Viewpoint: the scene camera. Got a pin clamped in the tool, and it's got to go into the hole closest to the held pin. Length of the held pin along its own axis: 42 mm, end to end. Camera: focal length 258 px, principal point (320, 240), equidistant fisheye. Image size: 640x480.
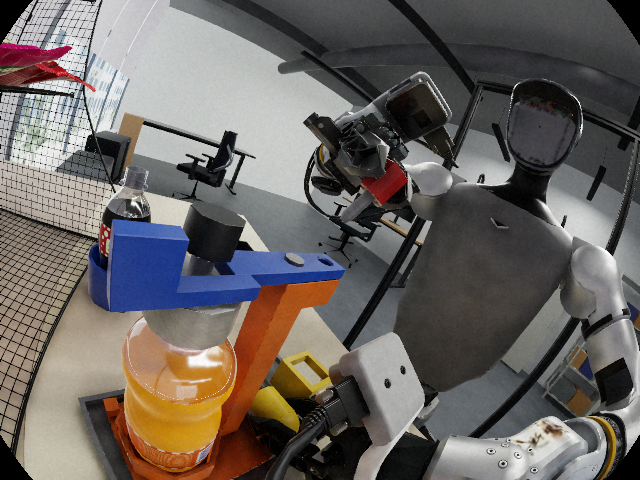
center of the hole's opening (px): (325, 261)
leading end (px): (342, 220)
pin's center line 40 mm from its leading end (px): (394, 172)
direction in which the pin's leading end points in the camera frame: [-0.73, 0.67, 0.14]
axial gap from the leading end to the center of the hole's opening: 24.4 mm
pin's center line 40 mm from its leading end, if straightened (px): (374, 155)
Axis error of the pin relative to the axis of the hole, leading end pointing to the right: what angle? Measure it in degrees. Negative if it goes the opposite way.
-21
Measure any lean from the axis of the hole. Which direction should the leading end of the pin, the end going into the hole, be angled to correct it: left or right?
right
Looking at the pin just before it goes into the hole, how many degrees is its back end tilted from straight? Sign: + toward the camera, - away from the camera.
-7°
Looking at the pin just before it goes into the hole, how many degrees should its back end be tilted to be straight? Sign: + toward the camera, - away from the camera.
+7°
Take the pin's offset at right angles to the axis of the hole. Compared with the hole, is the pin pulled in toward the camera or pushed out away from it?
Pushed out
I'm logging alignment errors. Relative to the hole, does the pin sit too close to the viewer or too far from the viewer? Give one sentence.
It sits too far from the viewer.
